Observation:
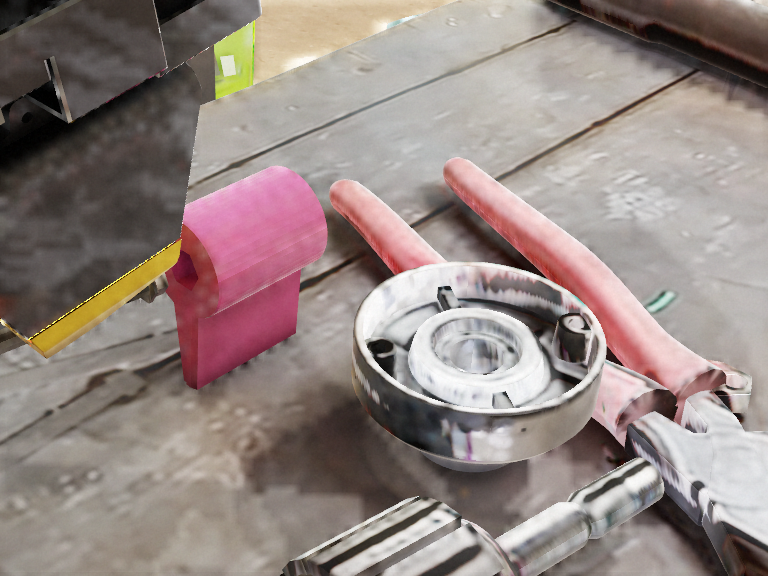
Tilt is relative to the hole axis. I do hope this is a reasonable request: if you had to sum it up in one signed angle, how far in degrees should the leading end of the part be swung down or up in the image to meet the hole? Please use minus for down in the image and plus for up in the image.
+4°
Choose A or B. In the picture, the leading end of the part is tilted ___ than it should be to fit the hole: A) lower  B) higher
A
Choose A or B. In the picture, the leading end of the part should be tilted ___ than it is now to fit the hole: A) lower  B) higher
B
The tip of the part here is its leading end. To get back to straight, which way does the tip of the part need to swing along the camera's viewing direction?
Toward the camera
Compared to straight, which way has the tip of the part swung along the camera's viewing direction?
Away from the camera
